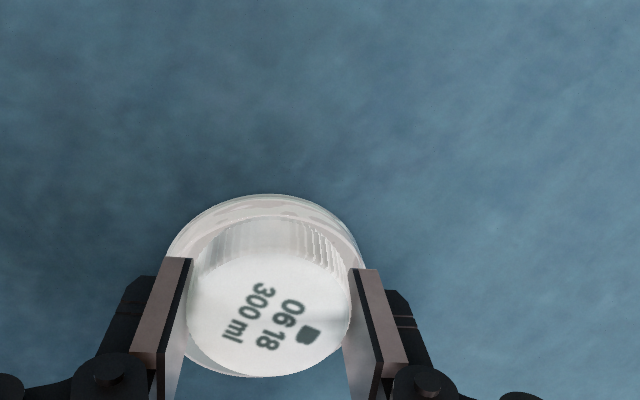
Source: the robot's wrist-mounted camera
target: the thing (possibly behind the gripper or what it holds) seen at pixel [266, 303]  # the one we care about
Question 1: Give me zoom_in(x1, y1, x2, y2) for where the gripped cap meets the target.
zoom_in(60, 10, 450, 400)
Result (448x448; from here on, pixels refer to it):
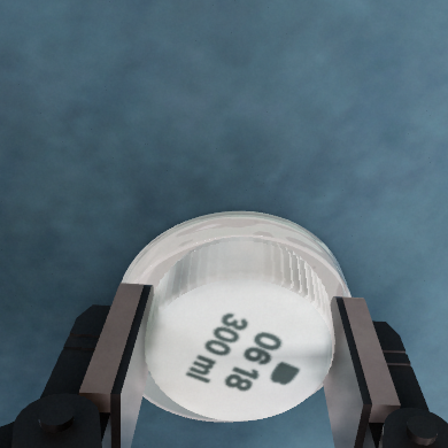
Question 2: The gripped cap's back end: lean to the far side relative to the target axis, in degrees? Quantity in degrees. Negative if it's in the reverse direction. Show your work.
Leading end at [241, 306]
10 mm back along its center line: [241, 334]
If it were straight, that would be at [245, 334]
The difference has a component of 0.9 px to the near side
At about 3.45 px/mm, that's 0.9 / 3.45 = 0.3 mm
Its back end leans asin(0.3 / 10) = 2° that way, so its leading end points to the far side
=> -2
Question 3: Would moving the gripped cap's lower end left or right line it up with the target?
Left
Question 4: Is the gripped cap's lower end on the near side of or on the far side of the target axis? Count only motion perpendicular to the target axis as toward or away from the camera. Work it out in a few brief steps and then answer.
Leading end at [241, 306], target at [237, 337]
Gap along the axis ≈ 2.4 mm
Pushed straight in, it lands at [240, 300]
Its miss has a component of 36.4 px to the near side
Scale that way ≈ 3.19 px/mm
Offset = 36.4 / 3.19 = 11.4 mm
=> Near side
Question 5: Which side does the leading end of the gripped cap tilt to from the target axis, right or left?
Right
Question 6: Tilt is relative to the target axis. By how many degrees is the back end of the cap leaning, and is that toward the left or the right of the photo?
5°, toward the left.
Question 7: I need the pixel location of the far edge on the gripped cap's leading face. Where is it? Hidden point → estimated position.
[248, 368]
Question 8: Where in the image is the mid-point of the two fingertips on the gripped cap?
[241, 338]
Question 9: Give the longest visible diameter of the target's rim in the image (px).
236
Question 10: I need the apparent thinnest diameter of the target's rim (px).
179
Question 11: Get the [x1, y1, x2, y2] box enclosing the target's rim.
[116, 238, 350, 419]
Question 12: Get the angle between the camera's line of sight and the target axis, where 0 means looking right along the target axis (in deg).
42
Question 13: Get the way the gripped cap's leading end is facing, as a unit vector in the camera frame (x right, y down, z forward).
[-0.07, -0.49, 0.87]
